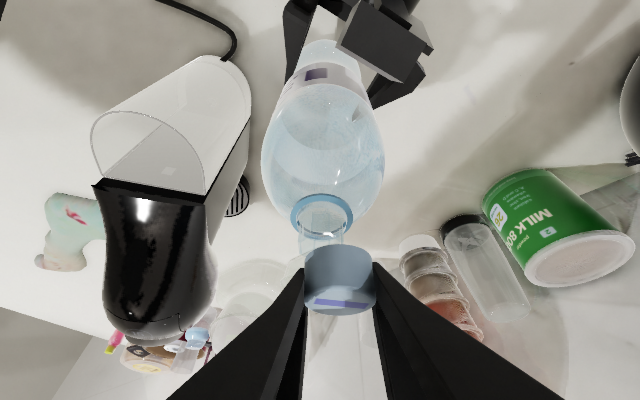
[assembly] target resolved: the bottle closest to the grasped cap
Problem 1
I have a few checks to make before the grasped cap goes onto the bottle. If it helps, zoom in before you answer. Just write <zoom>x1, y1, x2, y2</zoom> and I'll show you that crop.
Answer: <zoom>270, 190, 410, 330</zoom>
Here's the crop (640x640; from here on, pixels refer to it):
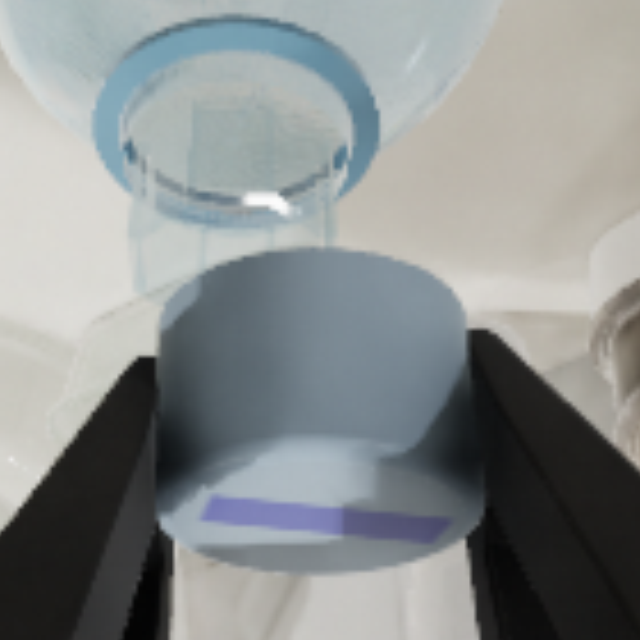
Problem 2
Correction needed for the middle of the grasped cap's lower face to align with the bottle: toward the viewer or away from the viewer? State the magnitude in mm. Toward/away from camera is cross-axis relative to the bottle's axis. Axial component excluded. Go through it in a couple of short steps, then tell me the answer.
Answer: Leading end at (311, 333), bottle at (233, 265)
Gap along the axis ≈ 11.1 mm
Pushed straight on, it lands at (307, 240)
Its miss has a component of 24.9 px toward the viewer
Scale that way ≈ 6.38 px/mm
Offset = 24.9 / 6.38 = 3.9 mm
So: 3.9 mm away
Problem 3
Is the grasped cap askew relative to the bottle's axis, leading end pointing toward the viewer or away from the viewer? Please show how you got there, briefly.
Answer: Leading end at (311, 333)
10 mm back along its center line: (315, 436)
If it were straight, that would be at (315, 430)
The difference has a component of 7.1 px away from the viewer
At about 6.3 px/mm, that's 7.1 / 6.3 = 1.1 mm
Its tail end leans asin(1.1 / 10) = 6° that way, so its leading end points toward the viewer
So: Toward
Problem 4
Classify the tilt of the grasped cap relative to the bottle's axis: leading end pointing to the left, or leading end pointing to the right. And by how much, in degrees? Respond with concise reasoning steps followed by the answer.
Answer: Leading end at (311, 333)
10 mm back along its center line: (315, 436)
If it were straight, that would be at (315, 430)
The difference has a component of 0.8 px to the right
At about 11.58 px/mm, that's 0.8 / 11.58 = 0.1 mm
Its tail end leans asin(0.1 / 10) = 1° that way, so its leading end points to the left
So: 1° left
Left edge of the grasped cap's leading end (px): (157, 334)
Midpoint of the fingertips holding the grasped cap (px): (311, 395)
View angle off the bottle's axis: 51°
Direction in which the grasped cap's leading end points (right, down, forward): [0.01, -0.73, 0.68]
